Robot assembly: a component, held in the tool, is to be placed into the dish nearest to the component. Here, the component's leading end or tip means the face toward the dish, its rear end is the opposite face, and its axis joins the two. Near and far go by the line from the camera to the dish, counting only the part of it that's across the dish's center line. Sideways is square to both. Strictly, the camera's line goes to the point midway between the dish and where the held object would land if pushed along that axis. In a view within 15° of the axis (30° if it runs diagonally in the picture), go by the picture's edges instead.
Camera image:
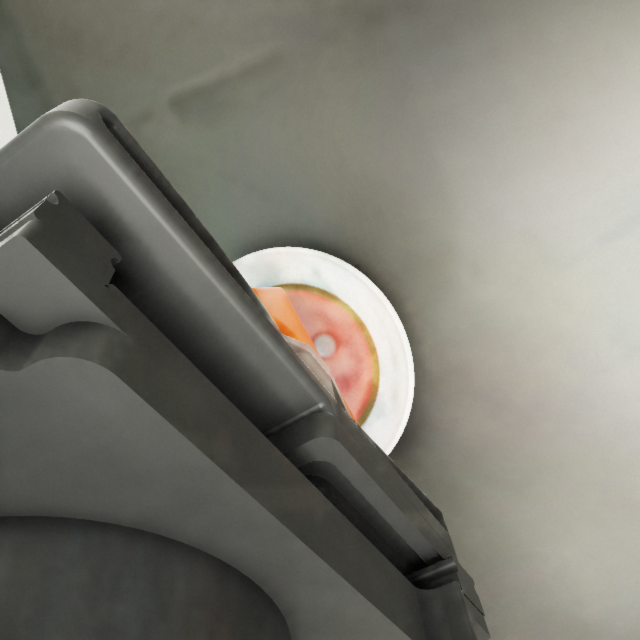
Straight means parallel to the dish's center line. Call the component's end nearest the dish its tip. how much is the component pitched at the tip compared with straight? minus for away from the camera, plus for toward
-6°
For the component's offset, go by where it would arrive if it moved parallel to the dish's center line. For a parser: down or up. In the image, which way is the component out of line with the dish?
down
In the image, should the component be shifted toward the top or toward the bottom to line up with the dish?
Toward the top
